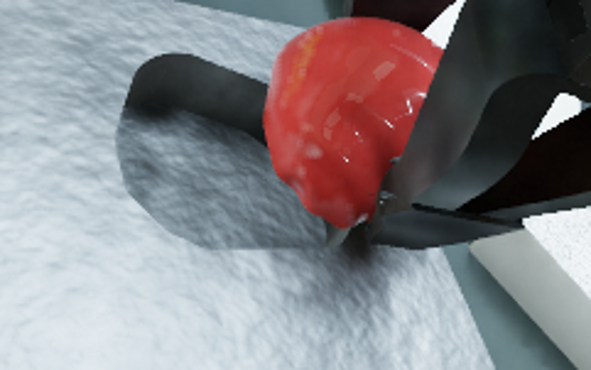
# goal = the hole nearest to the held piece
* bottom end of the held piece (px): [361, 147]
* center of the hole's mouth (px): [244, 158]
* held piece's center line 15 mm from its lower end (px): [402, 111]
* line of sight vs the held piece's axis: 52°
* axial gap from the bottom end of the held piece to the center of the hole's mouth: 8.5 mm
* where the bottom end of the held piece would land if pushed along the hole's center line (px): [342, 169]
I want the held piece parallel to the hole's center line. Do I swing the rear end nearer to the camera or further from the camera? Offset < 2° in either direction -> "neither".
neither
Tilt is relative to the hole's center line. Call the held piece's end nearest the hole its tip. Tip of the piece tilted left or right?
Left
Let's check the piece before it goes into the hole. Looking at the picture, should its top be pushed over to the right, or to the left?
Left
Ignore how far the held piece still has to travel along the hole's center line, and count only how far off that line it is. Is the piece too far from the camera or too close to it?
Too far from the camera, by 17.2 mm.
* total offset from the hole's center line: 24.9 mm
